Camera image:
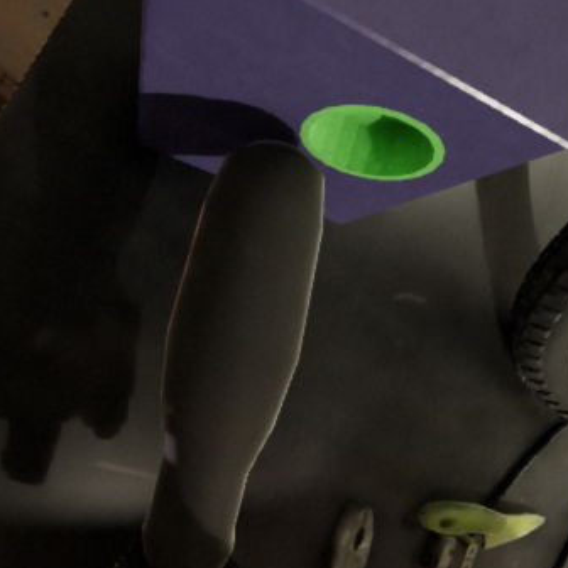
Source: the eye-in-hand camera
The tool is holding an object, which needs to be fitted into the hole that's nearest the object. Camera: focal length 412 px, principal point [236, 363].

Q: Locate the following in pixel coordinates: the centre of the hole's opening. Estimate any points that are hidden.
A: [368, 147]
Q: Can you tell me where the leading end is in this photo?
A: [279, 153]
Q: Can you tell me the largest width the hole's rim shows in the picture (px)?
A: 126 px
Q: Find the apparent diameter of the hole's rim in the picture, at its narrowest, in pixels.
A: 62 px
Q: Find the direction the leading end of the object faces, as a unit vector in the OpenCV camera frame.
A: [0.26, -0.96, -0.09]
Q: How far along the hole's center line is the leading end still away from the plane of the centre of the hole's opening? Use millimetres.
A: 5.0 mm
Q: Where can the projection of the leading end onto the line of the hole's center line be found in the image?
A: [362, 169]
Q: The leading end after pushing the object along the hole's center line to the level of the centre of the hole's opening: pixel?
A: [285, 132]
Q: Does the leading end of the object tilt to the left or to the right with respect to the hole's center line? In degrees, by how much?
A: Left, 1°
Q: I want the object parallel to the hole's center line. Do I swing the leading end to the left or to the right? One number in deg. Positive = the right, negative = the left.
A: 1
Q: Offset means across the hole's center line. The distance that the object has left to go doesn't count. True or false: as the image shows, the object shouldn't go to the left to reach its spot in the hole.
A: True
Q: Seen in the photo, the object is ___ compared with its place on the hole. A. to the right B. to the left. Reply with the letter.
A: B
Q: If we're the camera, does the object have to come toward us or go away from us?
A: toward us
